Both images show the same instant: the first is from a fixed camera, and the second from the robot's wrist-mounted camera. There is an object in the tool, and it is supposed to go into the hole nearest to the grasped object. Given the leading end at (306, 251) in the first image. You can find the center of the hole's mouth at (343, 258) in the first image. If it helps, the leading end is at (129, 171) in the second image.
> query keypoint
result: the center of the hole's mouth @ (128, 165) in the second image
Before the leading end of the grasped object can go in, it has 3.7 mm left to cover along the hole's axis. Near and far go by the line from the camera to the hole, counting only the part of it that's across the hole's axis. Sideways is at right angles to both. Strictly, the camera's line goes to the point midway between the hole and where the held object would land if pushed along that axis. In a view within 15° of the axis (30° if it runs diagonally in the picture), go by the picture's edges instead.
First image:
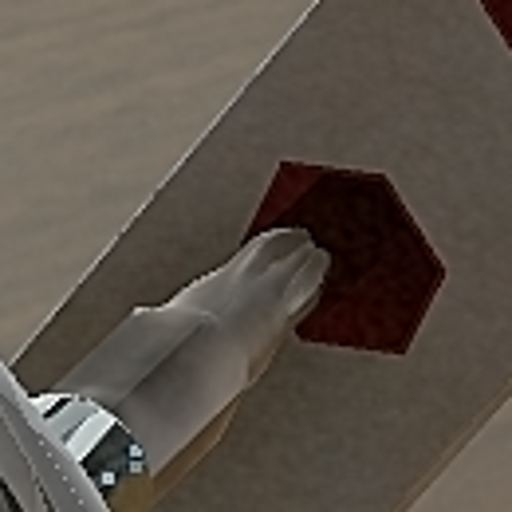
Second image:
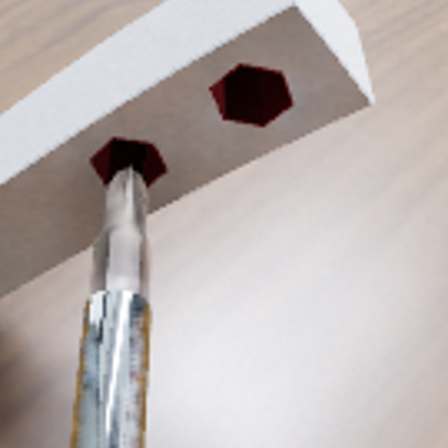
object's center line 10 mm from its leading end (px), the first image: (214, 338)
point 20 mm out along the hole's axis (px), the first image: (160, 433)
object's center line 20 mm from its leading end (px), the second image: (120, 281)
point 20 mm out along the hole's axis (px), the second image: (120, 268)
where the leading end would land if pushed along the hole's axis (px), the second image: (130, 154)
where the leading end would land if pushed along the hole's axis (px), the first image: (339, 220)
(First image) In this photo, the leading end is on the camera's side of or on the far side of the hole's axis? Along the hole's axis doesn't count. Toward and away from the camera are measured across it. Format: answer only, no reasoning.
camera's side
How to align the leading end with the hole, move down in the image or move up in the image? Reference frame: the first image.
down
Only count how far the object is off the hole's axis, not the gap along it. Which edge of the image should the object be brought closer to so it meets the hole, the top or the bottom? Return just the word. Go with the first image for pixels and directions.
bottom
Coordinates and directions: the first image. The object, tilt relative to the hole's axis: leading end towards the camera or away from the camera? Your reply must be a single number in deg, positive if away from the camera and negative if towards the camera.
-0.1
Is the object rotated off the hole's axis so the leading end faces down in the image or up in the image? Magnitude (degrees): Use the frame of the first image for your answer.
0.1° up
